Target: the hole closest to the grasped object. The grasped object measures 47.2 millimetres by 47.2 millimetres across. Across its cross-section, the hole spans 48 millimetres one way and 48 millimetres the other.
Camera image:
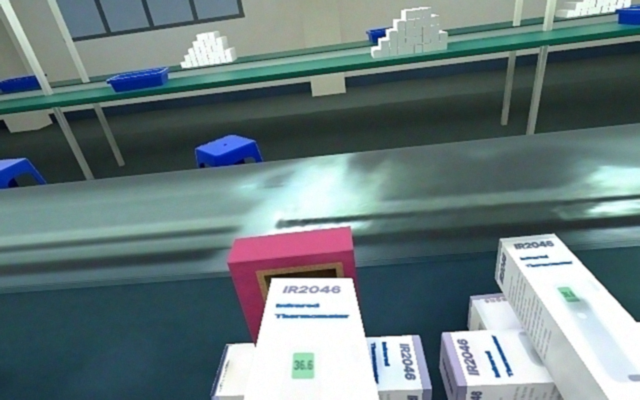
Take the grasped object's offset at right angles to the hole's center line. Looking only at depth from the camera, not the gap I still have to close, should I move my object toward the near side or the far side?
Toward the far side.

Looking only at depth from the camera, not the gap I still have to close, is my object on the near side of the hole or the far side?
It's on the near side.

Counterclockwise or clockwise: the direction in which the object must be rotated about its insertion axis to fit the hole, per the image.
counterclockwise

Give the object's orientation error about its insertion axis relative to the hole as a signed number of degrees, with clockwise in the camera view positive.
8.5°

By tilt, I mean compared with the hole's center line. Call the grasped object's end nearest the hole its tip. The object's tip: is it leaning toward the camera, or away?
away

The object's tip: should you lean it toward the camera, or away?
toward

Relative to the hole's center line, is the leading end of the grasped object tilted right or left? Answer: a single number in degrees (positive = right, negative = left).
-0.7
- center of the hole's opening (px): [305, 298]
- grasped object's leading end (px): [311, 312]
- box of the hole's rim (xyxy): [263, 268, 343, 326]
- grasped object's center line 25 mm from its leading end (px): [311, 338]
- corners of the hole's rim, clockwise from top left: [263, 275], [335, 268], [343, 320], [277, 326]
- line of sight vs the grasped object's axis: 32.6°
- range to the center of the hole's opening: 25.6 cm
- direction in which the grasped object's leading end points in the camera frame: [-0.02, -0.26, 0.96]
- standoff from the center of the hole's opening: 25.4 mm
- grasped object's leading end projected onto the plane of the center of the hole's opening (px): [312, 283]
